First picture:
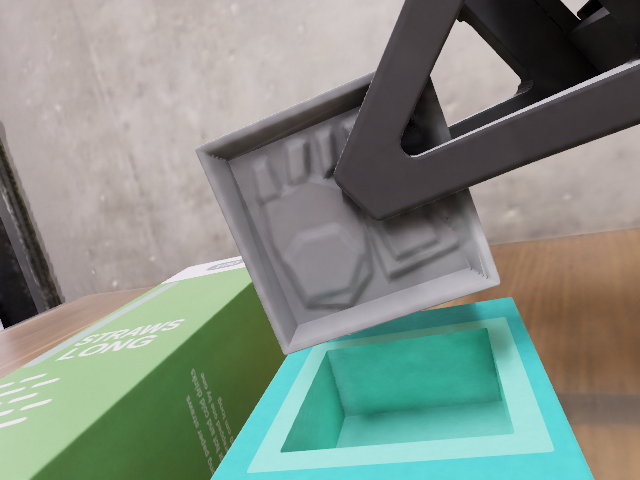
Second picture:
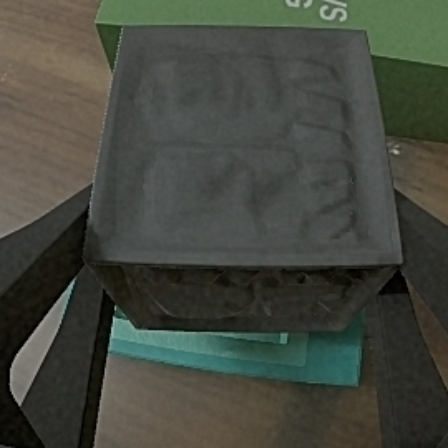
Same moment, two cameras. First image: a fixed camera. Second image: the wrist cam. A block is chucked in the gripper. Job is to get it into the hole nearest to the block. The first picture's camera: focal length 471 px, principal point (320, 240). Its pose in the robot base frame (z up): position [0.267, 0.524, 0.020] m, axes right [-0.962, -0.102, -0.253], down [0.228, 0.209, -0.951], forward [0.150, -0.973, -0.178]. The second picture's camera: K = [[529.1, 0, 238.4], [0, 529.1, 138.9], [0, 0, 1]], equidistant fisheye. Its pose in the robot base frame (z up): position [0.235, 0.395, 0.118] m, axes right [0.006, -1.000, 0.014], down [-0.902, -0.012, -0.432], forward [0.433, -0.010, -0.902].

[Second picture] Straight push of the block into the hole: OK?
No. Swing the block's top 7° down in the image, pivoting on its bottom. Twist it 7° clockwise, as seen from its top. Move the block 8.5 mm left and 2.7 mm up in the image. Then guide it straight in.
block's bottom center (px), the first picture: (385, 287)
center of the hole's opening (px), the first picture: (397, 381)
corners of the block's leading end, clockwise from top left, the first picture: (311, 288), (459, 236), (502, 285), (284, 357)
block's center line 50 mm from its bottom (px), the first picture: (321, 121)
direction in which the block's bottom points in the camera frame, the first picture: [0.37, 0.92, 0.16]
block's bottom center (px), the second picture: (239, 237)
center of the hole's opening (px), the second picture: (212, 249)
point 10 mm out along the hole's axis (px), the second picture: (210, 241)
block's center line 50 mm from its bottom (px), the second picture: (244, 137)
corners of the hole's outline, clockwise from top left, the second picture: (146, 160), (304, 181), (286, 344), (113, 317)
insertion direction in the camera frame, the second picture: [-0.01, 0.43, 0.90]
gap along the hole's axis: 25.1 mm
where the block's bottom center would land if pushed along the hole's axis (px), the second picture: (238, 257)
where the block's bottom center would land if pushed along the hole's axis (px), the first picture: (404, 365)
